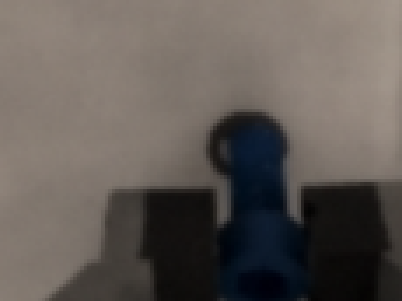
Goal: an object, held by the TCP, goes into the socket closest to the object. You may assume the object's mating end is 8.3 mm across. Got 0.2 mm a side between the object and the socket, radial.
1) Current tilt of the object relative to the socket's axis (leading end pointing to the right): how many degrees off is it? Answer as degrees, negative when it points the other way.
7
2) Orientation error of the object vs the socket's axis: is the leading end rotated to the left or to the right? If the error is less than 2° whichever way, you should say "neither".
right
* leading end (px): (254, 141)
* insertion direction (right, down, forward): [-0.03, -0.50, 0.87]
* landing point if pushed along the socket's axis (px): (250, 126)
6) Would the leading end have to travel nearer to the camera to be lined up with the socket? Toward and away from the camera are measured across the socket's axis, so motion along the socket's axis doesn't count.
no
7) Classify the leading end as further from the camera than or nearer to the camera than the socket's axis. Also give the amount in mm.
3.5 mm nearer
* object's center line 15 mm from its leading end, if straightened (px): (266, 190)
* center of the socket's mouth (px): (247, 147)
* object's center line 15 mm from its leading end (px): (257, 211)
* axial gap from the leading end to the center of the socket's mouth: 5.5 mm
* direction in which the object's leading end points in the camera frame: [0.03, -0.70, 0.71]
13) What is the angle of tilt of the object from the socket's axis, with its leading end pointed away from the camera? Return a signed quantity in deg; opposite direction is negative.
-13
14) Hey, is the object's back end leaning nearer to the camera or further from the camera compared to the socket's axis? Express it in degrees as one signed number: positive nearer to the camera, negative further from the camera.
-13
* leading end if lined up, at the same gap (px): (251, 163)
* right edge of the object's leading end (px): (281, 137)
